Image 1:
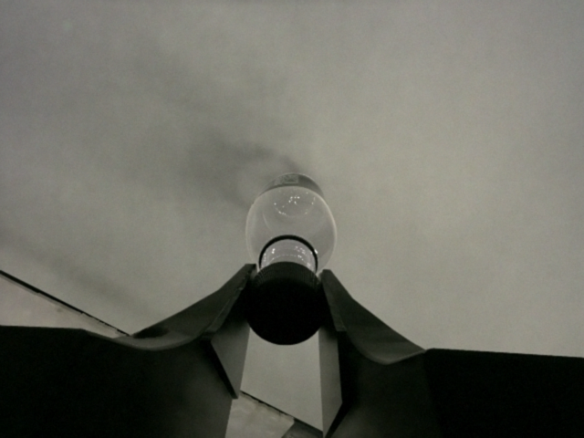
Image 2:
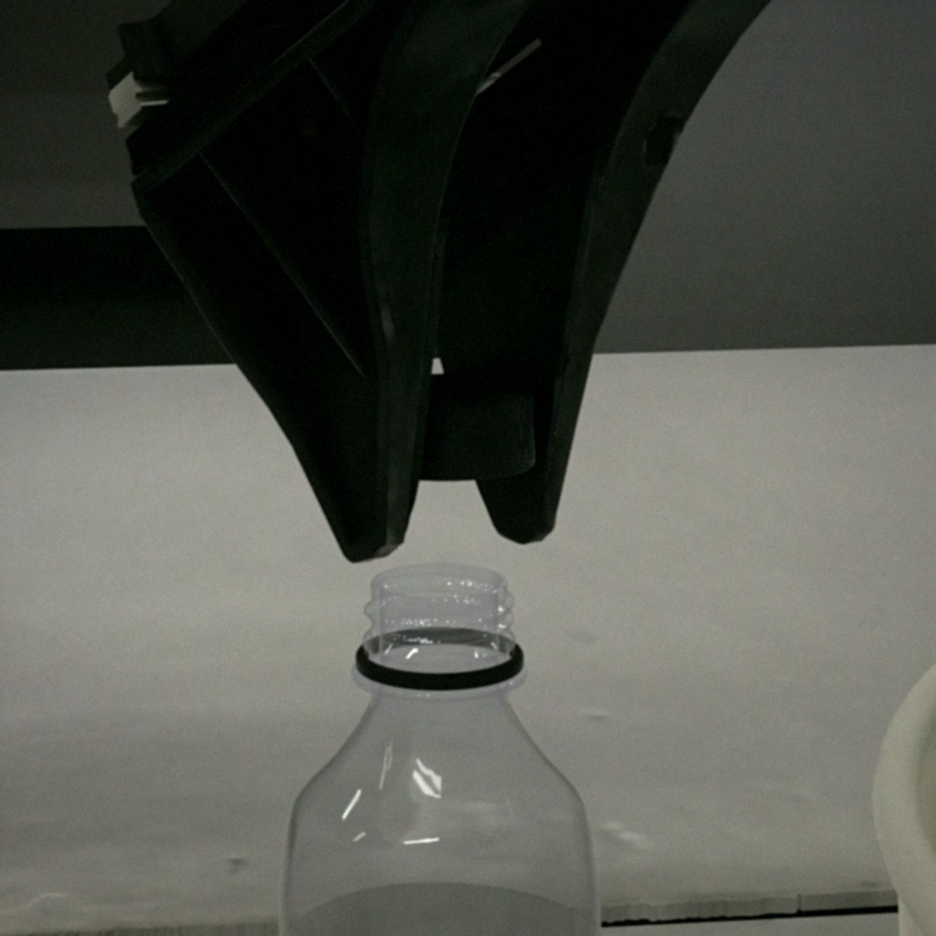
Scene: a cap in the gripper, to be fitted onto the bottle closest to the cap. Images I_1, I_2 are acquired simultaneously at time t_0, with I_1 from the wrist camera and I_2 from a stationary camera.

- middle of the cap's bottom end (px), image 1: (286, 293)
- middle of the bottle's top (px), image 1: (287, 276)
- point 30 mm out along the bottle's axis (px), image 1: (285, 312)
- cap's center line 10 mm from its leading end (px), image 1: (285, 308)
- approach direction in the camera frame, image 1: [0.02, -0.30, 0.95]
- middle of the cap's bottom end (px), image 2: (451, 464)
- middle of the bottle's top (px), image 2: (438, 581)
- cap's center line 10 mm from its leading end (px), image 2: (450, 409)
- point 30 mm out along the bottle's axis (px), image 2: (438, 419)
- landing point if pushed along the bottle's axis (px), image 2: (451, 585)
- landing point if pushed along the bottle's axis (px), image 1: (287, 269)
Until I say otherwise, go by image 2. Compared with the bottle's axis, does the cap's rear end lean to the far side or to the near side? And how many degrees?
far side, 2°
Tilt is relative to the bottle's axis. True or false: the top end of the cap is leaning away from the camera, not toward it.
True
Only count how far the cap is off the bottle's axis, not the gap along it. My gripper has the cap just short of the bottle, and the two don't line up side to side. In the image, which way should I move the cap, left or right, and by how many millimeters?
Left, 2 mm
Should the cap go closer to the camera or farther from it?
Farther
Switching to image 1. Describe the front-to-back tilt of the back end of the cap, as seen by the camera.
Leaning away from the camera
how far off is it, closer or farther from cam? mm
closer, 4 mm
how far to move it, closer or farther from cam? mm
farther, 4 mm
